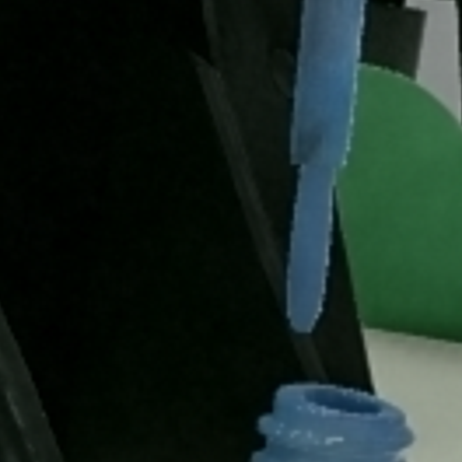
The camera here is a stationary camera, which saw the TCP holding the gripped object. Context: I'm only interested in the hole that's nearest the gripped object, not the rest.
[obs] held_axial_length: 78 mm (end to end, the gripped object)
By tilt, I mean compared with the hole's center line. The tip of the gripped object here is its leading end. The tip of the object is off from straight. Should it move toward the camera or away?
away

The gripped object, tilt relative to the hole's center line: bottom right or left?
Right

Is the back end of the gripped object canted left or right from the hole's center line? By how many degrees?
4° left

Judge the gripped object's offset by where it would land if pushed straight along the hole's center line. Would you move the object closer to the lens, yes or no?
Yes

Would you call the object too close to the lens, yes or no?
No

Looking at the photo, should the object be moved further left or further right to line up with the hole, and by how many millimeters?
Further right, 4 mm
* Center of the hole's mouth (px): (342, 402)
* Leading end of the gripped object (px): (301, 330)
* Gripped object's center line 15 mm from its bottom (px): (319, 148)
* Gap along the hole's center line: 3 mm
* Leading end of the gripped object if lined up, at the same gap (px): (349, 362)
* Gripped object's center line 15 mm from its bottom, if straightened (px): (332, 150)
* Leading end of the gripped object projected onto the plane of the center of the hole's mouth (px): (294, 368)
